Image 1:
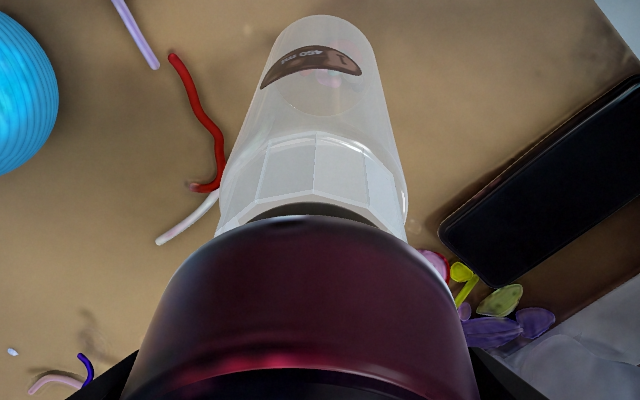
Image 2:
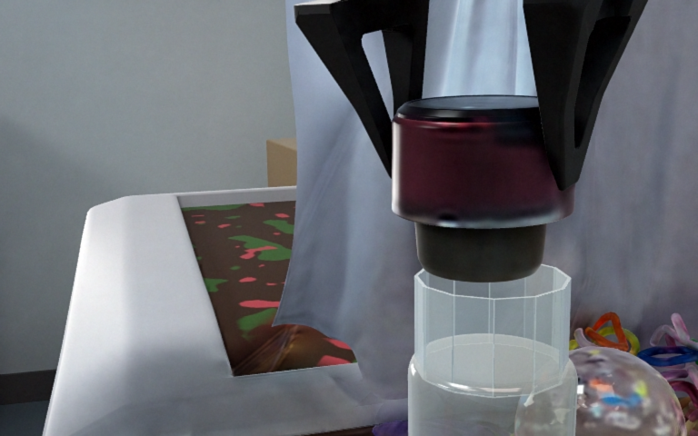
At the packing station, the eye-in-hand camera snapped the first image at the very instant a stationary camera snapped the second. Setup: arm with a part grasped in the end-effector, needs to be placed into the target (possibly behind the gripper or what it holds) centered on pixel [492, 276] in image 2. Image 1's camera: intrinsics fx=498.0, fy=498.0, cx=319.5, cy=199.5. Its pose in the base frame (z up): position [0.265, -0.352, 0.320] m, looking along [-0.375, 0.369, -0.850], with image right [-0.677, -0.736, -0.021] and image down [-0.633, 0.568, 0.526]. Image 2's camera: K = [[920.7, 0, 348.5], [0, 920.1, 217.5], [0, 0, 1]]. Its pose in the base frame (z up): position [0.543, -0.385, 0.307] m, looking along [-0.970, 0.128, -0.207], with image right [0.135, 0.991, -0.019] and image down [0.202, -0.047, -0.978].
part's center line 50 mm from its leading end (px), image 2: [481, 141]

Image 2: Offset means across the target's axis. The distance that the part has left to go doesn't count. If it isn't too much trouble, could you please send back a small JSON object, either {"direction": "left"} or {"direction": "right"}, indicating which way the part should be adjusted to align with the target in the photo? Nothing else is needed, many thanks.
{"direction": "right"}

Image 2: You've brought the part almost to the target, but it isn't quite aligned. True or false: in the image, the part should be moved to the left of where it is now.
False
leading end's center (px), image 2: [479, 267]

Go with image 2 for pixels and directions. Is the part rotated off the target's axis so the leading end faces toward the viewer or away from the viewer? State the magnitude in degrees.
away, 0.4 degrees
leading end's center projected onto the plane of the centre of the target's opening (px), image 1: [313, 255]
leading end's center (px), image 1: [312, 268]
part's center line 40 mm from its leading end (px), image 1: [305, 390]
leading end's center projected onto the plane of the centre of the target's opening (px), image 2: [479, 281]
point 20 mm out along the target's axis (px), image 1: [306, 329]

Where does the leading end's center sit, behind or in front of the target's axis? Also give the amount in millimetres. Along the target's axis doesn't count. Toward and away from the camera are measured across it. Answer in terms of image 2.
in front, 7.5 mm

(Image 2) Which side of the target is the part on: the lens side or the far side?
the lens side
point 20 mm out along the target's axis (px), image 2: [492, 228]
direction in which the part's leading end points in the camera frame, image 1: [0.02, -0.52, 0.85]
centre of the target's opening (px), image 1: [309, 279]

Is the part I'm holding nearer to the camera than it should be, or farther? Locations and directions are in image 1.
It's nearer than it should be.

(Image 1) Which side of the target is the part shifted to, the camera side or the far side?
The camera side, 9.0 mm.
